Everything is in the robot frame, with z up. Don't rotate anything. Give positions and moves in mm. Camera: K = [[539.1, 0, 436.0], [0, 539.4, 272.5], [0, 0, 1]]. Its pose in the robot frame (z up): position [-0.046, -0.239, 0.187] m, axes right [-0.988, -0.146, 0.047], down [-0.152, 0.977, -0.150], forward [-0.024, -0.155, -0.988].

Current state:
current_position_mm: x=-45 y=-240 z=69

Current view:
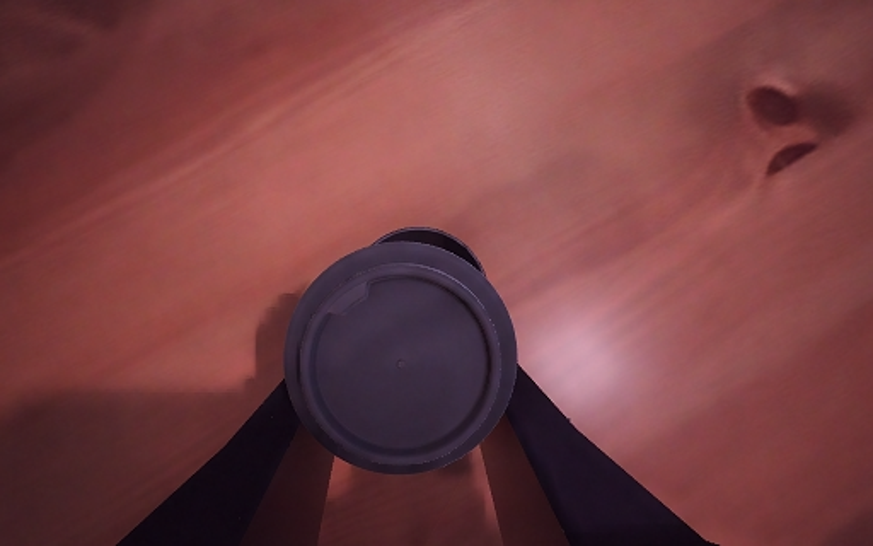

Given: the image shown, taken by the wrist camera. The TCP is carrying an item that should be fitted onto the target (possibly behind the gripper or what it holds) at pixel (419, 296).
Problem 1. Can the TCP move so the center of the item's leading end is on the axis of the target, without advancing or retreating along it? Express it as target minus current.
x=-1 y=-13 z=0
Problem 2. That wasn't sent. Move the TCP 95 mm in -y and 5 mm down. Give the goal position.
x=-45 y=-335 z=64
